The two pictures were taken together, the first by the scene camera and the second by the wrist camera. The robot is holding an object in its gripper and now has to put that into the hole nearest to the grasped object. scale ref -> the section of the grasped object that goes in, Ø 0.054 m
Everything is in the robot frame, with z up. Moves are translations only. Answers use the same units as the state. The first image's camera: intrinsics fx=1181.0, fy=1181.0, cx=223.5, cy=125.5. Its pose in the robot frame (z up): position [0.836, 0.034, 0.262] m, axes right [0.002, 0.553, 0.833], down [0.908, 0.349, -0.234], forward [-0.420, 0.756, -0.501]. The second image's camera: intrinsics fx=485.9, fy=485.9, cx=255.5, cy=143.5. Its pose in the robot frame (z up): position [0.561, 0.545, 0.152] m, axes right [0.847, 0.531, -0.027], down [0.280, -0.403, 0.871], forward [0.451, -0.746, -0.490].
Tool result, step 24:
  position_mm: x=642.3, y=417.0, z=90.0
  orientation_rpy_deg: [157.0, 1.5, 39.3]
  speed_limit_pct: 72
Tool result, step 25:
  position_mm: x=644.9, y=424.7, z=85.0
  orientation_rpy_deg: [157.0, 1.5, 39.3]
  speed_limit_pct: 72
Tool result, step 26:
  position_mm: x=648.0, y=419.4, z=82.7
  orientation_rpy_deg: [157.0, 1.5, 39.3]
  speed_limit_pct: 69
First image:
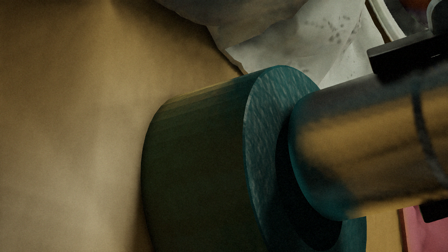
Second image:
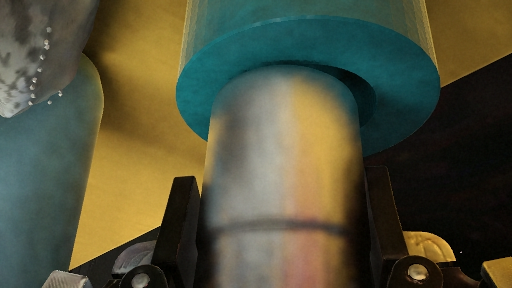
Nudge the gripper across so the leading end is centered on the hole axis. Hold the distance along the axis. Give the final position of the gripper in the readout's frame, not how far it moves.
x=658.6, y=418.2, z=82.7
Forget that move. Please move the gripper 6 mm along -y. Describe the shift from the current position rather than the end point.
x=0.0, y=-6.0, z=0.0
